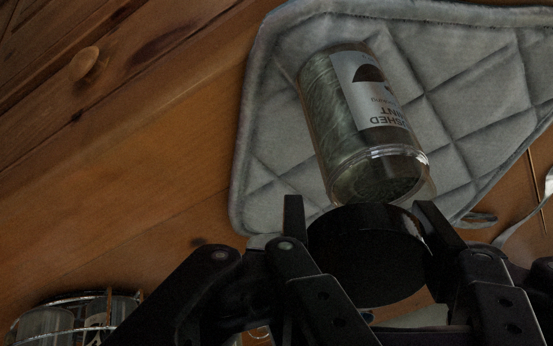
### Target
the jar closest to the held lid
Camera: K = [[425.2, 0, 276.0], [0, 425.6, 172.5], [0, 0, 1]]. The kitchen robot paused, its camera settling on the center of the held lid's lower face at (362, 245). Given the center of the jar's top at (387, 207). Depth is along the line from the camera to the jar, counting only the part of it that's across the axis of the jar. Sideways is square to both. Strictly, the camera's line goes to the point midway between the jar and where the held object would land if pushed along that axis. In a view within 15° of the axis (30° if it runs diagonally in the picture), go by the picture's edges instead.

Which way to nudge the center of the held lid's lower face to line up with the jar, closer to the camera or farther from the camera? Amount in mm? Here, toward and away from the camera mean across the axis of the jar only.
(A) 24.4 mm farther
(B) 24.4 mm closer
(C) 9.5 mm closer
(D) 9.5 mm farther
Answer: D

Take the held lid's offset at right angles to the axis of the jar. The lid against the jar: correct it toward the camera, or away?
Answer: away

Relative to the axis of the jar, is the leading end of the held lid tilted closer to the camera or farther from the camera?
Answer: Farther

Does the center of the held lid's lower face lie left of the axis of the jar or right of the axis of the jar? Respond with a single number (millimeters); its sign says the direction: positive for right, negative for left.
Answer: -13.6

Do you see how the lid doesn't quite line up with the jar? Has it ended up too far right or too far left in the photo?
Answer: It's ended up too far left.

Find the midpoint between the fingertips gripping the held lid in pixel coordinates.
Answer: (355, 220)

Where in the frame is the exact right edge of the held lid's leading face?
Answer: (425, 231)

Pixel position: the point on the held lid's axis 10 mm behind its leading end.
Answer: (366, 268)

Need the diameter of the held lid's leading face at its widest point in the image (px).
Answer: 126 px

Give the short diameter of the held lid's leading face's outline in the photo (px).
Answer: 80 px

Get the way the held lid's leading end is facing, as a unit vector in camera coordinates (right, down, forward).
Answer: [0.02, -0.65, 0.76]

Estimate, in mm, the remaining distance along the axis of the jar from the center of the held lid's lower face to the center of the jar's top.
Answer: 17.5 mm

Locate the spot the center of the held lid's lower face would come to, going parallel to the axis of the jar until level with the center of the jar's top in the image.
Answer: (349, 206)

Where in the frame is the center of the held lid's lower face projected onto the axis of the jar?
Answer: (402, 245)
